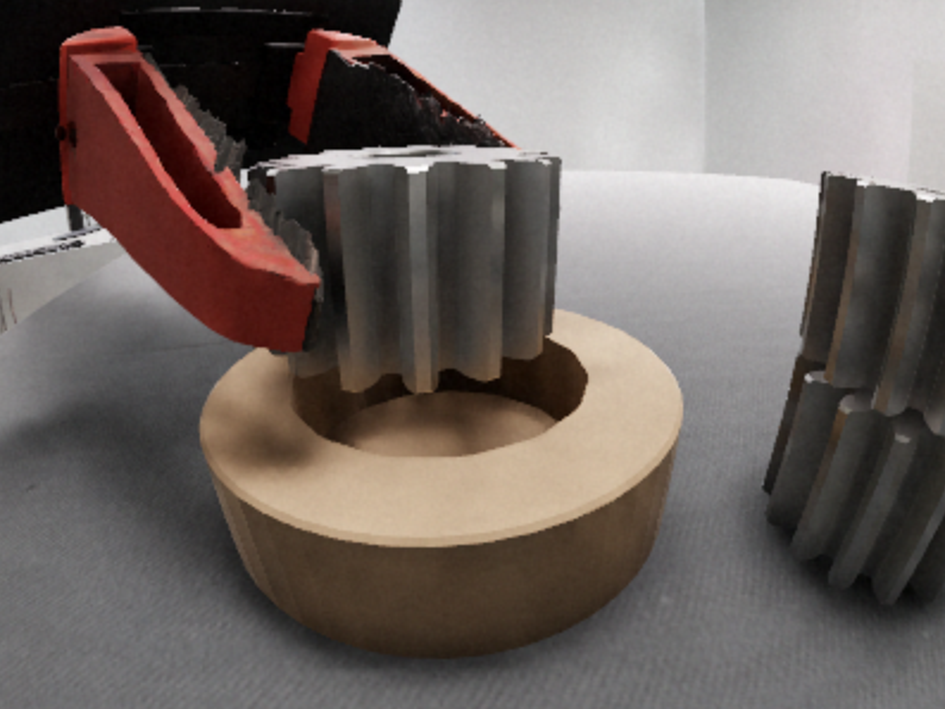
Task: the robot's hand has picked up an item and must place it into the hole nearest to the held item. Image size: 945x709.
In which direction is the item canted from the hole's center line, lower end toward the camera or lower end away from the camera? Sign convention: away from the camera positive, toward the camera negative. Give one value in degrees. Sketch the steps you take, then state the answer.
If it were straight, the item would be seen about 70° from end-on
It's seen about 68° from end-on
Its upper end leans 70 - 68 = 2° toward the camera, so its lower end points away from the camera
=> +2

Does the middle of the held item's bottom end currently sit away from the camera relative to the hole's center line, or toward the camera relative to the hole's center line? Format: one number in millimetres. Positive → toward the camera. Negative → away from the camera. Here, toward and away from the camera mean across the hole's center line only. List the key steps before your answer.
Lower end at [409, 325], hole at [438, 372]
Gap along the axis ≈ 6.9 mm
Pushed straight in, it lands at [412, 366]
Its miss has a component of 7.1 px away from the camera
Scale that way ≈ 2.81 px/mm
Offset = 7.1 / 2.81 = 2.5 mm
=> -2.5

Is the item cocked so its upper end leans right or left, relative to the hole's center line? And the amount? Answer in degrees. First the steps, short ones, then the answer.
Lower end at [409, 325]
20 mm back along its center line: [404, 191]
If it were straight, that would be at [401, 190]
The difference has a component of 3.6 px right
At about 7.2 px/mm, that's 3.6 / 7.2 = 0.5 mm
Its upper end leans asin(0.5 / 20) = 1° that way, so its lower end points left
=> Right, 1 deg

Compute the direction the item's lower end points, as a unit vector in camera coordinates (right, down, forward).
[-0.01, 0.92, 0.39]
